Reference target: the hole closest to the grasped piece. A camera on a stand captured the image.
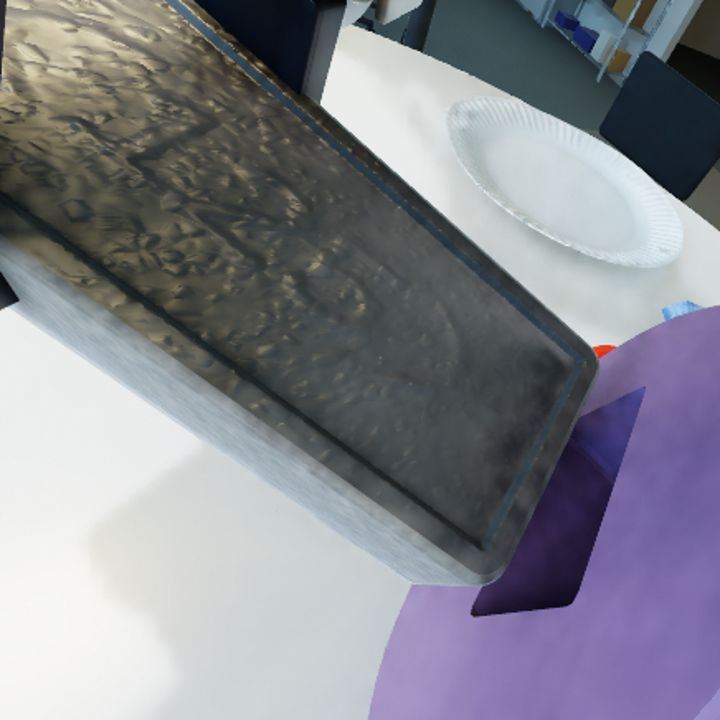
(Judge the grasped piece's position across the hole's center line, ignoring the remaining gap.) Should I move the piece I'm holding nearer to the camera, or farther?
I should move it farther.

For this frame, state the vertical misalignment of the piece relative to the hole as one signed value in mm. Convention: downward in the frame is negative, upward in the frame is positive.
-3 mm

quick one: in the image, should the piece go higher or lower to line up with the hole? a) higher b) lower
a

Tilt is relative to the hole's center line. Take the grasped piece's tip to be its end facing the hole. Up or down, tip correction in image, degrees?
Down 4°

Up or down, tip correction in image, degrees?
Down 4°

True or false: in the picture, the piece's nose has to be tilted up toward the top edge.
False

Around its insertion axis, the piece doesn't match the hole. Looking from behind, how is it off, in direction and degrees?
Clockwise by 8°

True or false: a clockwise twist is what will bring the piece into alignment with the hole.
False
